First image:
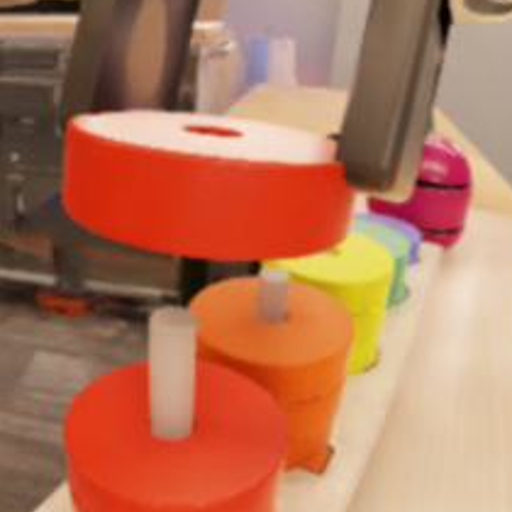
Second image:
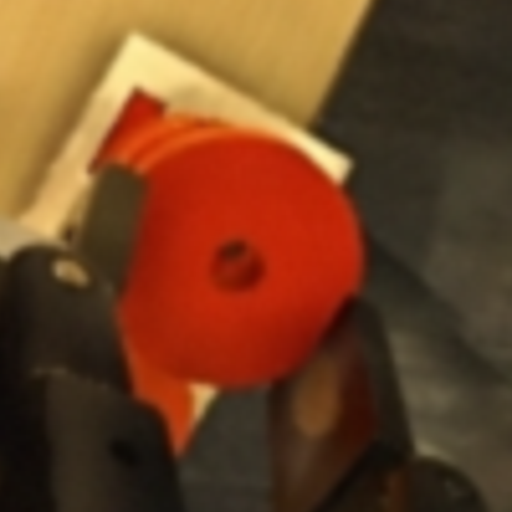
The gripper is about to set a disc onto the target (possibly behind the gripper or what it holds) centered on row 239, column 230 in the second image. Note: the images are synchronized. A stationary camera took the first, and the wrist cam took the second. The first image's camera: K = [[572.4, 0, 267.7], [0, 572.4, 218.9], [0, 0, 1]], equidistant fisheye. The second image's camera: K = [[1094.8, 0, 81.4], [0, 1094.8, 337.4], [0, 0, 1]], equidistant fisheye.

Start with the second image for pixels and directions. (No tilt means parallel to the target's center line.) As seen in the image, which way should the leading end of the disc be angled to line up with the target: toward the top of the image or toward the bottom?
bottom
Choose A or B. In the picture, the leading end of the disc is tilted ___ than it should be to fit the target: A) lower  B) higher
B
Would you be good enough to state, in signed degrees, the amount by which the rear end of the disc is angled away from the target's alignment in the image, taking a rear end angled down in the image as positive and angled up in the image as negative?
+5°
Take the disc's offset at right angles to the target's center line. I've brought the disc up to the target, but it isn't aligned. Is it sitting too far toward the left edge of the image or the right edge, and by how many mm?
The left edge, 4 mm
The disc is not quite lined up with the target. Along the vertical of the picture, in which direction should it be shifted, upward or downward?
Downward
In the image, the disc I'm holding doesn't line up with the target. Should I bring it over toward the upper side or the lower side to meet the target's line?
lower
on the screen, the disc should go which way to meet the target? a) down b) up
a
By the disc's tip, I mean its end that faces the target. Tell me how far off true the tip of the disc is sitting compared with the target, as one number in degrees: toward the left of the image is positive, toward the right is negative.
-3°
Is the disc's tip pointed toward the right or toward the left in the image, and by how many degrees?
Toward the right, 3°
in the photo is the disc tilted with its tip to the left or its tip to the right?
right
